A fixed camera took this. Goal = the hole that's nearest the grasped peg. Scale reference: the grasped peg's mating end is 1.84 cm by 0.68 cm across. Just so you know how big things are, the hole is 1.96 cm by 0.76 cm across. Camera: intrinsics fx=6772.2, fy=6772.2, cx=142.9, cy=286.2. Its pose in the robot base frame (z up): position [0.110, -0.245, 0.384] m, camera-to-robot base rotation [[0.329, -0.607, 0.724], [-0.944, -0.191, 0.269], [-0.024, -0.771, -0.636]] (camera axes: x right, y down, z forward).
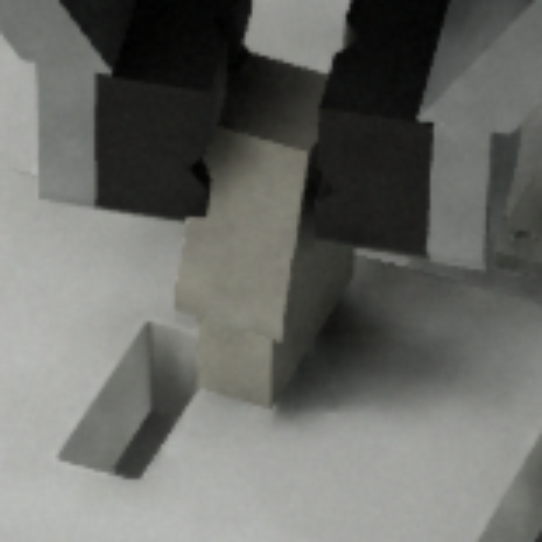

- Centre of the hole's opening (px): (143, 398)
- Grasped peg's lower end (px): (276, 330)
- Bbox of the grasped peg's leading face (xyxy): [196, 252, 354, 409]
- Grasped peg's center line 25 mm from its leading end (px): (279, 107)
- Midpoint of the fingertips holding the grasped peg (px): (280, 195)
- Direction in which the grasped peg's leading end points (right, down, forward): [0.00, 0.74, 0.68]
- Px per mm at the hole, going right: 11.9
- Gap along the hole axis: 2.1 mm
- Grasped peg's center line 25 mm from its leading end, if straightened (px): (272, 97)
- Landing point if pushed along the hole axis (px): (276, 349)
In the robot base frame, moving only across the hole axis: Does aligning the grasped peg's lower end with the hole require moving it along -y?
No
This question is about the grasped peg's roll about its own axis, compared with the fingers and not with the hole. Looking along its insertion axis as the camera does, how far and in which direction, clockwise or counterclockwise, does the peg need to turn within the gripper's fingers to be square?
It needs to turn 12° counterclockwise in the fingers.
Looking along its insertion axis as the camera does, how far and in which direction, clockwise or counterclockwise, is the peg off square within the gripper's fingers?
It's 12° clockwise off square in the fingers.
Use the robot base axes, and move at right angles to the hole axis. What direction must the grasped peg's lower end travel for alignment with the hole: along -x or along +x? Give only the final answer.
-x
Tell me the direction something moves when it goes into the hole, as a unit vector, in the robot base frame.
[0.00, 0.00, -1.00]
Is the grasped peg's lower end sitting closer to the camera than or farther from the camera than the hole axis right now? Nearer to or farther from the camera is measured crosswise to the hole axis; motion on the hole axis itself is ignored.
Farther
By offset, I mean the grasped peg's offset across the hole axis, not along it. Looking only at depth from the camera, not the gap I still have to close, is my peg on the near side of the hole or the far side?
It's on the far side.
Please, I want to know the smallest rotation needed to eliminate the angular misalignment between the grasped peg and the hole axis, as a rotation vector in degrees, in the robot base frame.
[-2, 3, 0]
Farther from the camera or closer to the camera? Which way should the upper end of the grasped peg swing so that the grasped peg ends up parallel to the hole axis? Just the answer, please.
Farther
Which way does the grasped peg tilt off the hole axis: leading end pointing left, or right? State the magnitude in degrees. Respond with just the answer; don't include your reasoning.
Left, 1 degree
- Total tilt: 3 degrees
